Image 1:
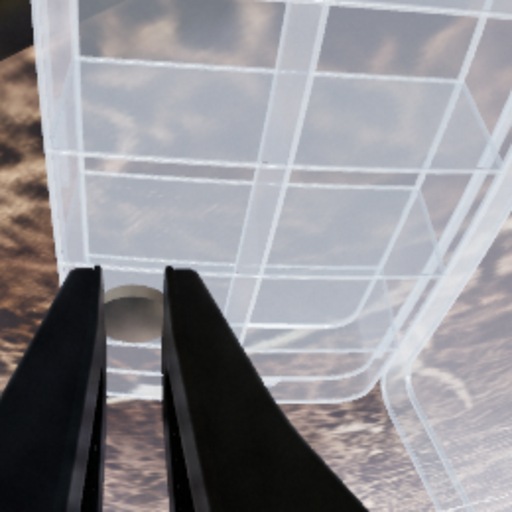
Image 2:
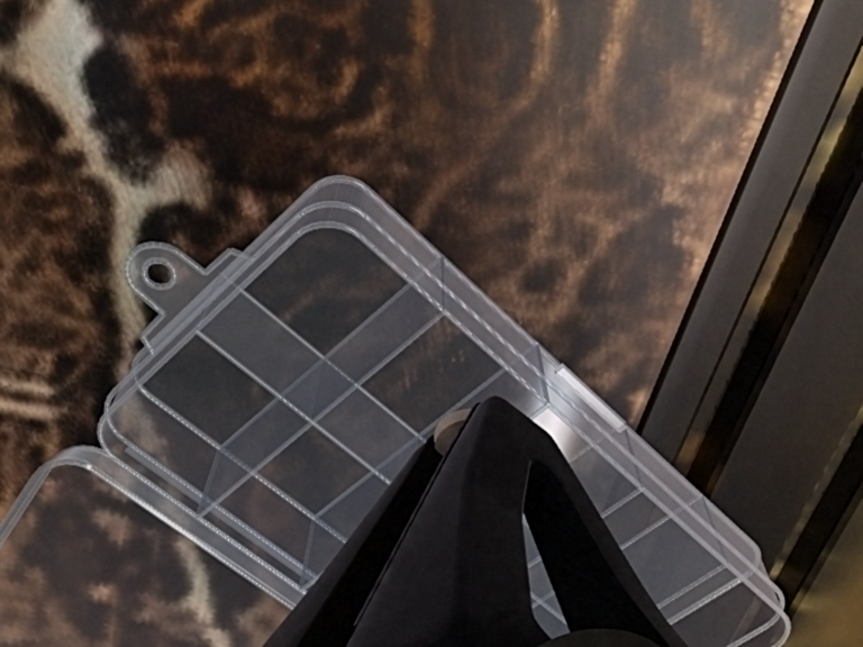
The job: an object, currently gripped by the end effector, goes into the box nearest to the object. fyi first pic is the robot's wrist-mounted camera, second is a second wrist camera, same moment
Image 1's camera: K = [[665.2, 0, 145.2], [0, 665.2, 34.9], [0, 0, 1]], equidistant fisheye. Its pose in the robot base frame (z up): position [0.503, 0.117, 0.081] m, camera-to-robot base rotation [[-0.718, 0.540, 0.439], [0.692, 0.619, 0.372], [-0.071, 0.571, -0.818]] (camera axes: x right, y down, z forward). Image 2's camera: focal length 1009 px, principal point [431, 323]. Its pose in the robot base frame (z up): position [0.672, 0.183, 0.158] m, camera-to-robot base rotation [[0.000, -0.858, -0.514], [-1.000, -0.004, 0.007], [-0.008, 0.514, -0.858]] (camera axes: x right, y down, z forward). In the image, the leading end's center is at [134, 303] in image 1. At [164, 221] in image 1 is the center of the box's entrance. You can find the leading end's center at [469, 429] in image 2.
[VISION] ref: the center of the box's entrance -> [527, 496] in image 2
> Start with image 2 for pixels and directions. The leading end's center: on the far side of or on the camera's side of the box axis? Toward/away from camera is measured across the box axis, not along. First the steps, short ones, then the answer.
Image 2: leading end at [469, 429], box at [527, 496]
Image 1: leading end at [134, 303], box at [164, 221]
Let g be the gap along the axis, d the offset away from image 2's camera, and s the offset to the right in image 2
s ≈ -8.9 mm
In image 2 it looks -11.8 mm out along the axis: 0.65 g + 0.76 d + 0.03 s = -11.8
In image 1 it looks 13.5 mm out along the axis: 0.78 g - 0.49 d - 0.4 s = 13.5
Solving: g = 2.1 mm, d = -17.0 mm
Answer: camera's side
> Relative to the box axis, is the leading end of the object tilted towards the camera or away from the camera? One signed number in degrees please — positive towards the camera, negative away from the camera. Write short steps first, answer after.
If it were straight, the object would be seen about 37° from end-on
It's seen about 45° from end-on
Its tail end leans 45 - 37 = 8° away from the camera, so its leading end points towards the camera
Answer: 8
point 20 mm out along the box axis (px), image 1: [155, 347]
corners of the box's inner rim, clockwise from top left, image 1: [51, 153], [285, 168], [258, 275], [62, 262]
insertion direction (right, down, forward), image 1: [0.07, -0.57, 0.82]
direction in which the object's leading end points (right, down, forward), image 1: [0.00, -0.46, 0.89]
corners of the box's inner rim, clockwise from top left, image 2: [419, 504], [547, 408], [637, 488], [510, 575]
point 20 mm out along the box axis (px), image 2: [537, 579]
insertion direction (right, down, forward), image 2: [0.01, -0.51, 0.86]
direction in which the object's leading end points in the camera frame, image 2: [-0.04, -0.63, 0.78]
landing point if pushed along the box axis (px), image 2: [469, 422]
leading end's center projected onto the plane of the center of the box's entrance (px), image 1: [135, 292]
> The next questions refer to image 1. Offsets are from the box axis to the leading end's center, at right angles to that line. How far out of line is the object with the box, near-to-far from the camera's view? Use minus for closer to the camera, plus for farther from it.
+18.9 mm
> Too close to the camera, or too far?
Too far.
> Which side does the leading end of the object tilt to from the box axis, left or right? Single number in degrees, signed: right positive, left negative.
-3
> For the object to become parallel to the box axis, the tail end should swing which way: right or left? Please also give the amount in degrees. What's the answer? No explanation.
left, 3 degrees
